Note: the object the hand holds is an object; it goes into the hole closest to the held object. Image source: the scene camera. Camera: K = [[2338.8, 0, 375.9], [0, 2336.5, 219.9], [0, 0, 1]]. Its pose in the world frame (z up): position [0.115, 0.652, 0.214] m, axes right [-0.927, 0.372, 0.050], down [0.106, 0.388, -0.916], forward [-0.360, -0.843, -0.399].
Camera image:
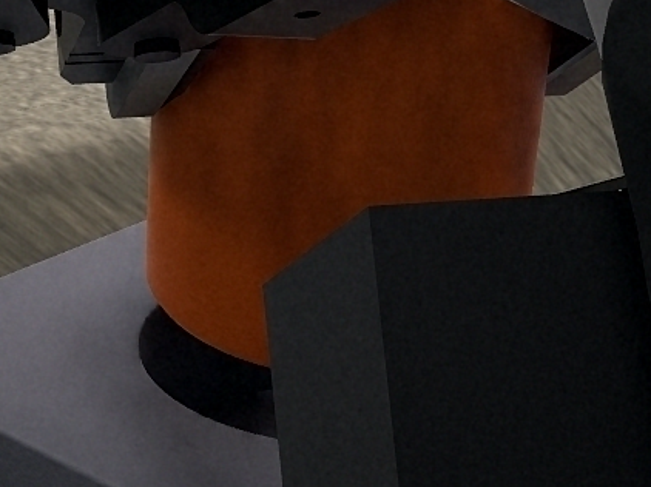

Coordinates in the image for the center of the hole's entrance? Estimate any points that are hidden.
(345, 344)
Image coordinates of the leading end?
(332, 276)
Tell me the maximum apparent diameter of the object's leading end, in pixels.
373
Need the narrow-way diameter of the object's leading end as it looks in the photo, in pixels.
192
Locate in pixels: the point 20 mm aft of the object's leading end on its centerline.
(343, 140)
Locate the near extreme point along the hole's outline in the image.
(341, 445)
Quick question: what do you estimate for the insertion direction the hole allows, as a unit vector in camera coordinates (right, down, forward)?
[-0.05, 0.92, 0.40]
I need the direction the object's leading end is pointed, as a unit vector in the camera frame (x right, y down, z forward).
[-0.08, 0.87, 0.49]
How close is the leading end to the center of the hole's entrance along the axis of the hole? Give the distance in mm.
6 mm
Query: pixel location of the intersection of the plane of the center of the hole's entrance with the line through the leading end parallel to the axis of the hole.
(330, 316)
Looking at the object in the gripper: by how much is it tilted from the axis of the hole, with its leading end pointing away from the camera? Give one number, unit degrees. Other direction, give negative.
6
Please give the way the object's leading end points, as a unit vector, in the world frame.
[-0.01, -0.11, -0.99]
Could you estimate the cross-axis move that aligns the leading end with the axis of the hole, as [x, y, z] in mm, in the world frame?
[1.1, 8.3, 0.0]
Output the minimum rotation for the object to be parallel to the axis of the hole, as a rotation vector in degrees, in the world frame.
[6, -1, 0]
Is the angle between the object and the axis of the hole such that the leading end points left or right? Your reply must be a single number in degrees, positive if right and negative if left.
-2
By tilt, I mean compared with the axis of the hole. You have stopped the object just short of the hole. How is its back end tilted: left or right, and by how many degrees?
Right, 2°
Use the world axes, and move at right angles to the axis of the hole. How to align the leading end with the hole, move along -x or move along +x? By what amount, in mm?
1 mm +x
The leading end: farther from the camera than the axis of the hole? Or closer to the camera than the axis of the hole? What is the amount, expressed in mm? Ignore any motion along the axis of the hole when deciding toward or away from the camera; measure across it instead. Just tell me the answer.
8 mm farther
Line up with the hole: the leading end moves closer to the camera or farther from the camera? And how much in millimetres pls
8 mm closer
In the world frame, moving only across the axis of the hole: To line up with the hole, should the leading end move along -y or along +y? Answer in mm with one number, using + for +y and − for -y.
8
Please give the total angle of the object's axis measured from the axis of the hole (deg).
6
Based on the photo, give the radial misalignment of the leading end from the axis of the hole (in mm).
8
